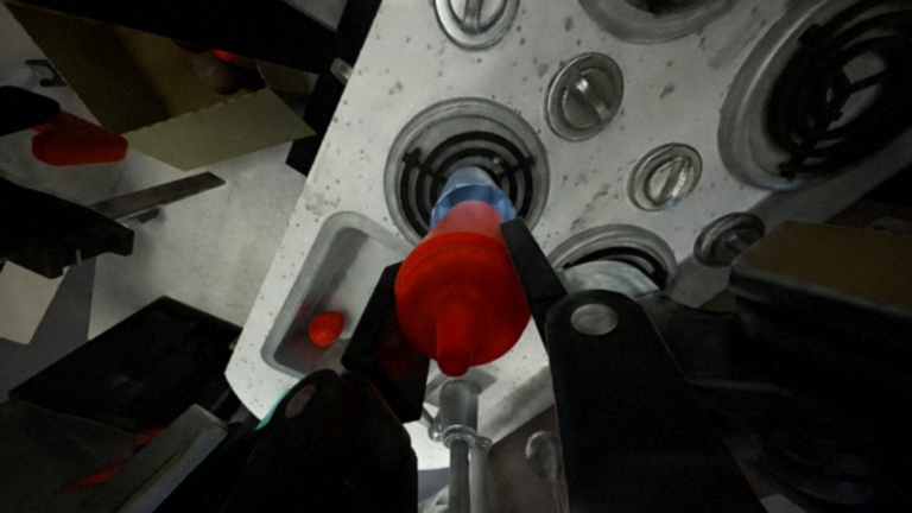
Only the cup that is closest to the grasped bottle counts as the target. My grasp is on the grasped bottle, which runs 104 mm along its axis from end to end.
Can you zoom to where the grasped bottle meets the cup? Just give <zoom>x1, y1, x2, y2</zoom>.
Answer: <zoom>260, 40, 680, 460</zoom>
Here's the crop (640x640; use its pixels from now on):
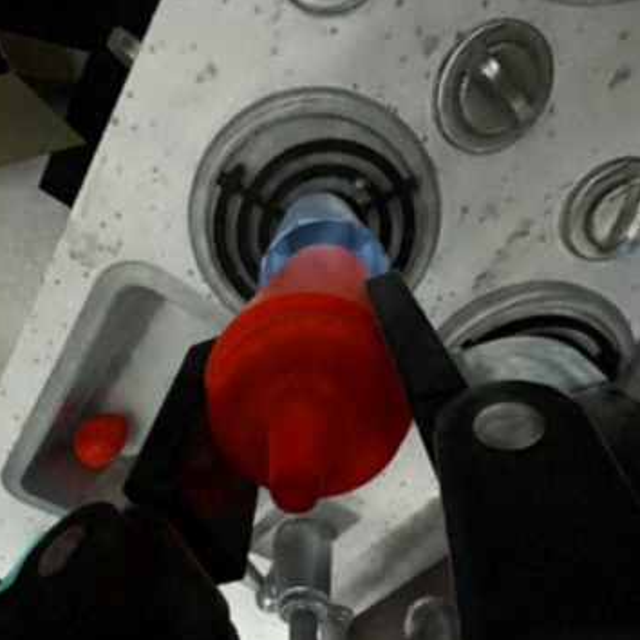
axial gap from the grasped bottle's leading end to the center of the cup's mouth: 7.1 mm
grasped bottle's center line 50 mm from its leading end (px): [317, 336]
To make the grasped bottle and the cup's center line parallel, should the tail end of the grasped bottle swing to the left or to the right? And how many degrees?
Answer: right, 3 degrees
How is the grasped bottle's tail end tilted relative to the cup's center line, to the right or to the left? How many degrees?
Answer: left, 3 degrees
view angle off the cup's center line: 23 degrees
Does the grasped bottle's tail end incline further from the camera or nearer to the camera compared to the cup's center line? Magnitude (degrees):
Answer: nearer, 12 degrees
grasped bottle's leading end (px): [323, 291]
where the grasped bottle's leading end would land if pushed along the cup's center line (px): [322, 283]
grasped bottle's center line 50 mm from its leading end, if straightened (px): [332, 374]
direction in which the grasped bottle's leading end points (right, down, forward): [0.09, -0.30, 0.95]
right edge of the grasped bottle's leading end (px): [371, 286]
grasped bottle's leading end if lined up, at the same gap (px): [325, 291]
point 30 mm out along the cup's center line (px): [329, 322]
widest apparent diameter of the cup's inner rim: 126 px
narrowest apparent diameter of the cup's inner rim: 116 px
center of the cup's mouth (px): [324, 283]
